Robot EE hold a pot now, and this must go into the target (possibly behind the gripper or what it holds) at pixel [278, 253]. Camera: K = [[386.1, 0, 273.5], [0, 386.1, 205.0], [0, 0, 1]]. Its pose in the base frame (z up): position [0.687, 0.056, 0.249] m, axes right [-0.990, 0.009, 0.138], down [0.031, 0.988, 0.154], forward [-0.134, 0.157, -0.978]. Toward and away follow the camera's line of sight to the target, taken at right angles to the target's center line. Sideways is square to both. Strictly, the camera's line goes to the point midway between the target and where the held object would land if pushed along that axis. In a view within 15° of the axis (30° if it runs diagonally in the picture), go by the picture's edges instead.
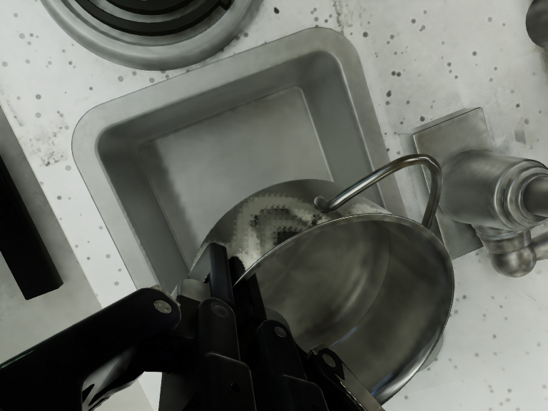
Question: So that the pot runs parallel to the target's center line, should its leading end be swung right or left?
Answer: Right
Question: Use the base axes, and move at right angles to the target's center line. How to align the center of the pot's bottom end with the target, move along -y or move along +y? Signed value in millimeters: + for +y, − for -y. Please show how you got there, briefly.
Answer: Move right ≈ -0.5 mm, along [-0.89, -0.45, 0.00]
Move farther from the camera ≈ 0.3 mm, along [-0.45, 0.89, 0.00]
y: -0.5 × -0.45 + 0.3 × 0.89 = 0.5 mm
So: 0.5
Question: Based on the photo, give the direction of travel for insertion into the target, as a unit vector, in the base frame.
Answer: [0.00, 0.00, -1.00]
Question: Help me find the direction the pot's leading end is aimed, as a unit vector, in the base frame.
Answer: [0.22, -0.28, -0.93]
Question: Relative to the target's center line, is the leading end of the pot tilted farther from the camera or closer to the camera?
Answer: Closer
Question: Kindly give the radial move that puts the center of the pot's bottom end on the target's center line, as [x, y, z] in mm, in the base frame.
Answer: [0.3, 0.5, 0.0]
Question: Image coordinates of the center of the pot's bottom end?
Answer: [287, 268]
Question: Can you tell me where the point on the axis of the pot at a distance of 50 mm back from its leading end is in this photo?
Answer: [327, 326]
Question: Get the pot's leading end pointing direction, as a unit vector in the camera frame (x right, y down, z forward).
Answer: [-0.35, -0.41, 0.84]
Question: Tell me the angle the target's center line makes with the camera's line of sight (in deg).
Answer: 18 degrees
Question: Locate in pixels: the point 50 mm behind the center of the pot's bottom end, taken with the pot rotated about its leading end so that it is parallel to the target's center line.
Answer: [305, 303]
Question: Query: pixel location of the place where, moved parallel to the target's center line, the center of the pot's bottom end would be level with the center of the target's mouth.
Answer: [278, 252]
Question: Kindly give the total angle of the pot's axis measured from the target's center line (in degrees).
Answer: 21 degrees
